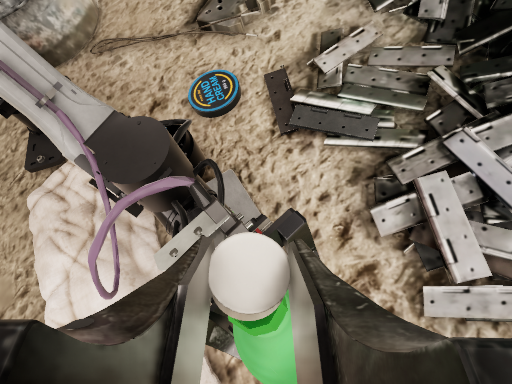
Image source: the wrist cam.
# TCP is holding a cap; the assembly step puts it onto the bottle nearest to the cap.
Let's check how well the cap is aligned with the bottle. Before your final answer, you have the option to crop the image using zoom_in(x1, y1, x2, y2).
zoom_in(170, 210, 310, 350)
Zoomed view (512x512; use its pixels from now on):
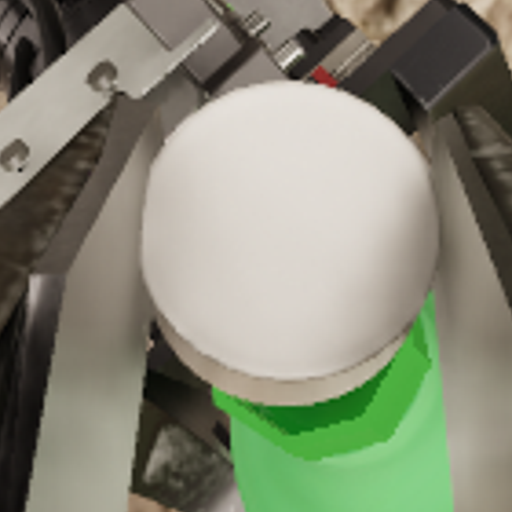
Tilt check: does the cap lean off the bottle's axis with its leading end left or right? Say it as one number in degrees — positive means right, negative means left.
-15.9
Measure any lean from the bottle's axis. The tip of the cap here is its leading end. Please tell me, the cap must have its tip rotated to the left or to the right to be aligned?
To the right.
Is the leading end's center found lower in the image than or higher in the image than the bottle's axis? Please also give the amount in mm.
higher, 6 mm
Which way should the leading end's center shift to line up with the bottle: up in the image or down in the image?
down
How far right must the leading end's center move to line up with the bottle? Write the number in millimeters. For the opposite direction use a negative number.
0
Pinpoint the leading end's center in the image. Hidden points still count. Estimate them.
[286, 261]
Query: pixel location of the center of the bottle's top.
[305, 332]
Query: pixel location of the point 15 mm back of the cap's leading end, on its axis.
[290, 221]
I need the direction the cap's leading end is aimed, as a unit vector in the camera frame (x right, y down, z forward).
[-0.04, 0.47, 0.88]
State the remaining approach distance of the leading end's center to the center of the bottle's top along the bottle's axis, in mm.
8 mm
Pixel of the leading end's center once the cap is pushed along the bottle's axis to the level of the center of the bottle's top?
[304, 277]
